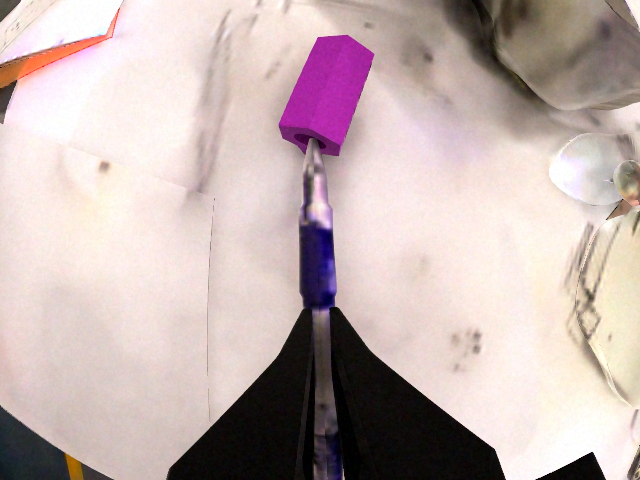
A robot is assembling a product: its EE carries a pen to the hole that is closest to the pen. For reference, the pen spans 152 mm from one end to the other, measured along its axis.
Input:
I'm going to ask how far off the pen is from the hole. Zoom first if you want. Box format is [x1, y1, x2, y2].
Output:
[240, 90, 390, 240]
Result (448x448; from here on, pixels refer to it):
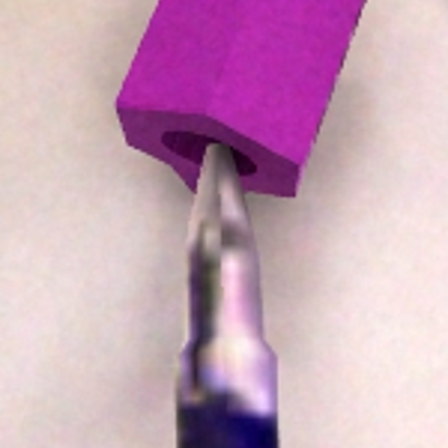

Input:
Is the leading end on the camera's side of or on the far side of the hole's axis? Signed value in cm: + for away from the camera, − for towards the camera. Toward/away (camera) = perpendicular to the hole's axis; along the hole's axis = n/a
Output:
-0.7

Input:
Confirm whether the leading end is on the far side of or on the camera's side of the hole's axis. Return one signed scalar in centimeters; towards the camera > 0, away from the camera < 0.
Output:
0.7

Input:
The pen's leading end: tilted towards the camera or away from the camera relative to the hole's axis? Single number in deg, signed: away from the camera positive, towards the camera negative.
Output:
3.7

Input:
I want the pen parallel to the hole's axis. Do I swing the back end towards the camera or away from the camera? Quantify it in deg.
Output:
Away, 3.7°

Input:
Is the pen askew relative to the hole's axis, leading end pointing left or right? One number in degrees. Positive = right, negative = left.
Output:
-21.3
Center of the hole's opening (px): (208, 154)
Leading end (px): (218, 146)
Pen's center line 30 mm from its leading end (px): (227, 390)
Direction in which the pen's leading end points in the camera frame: [-0.04, -1.00, 0.03]
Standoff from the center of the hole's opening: 0.1 cm
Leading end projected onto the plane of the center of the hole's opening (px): (220, 141)
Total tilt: 21.6°
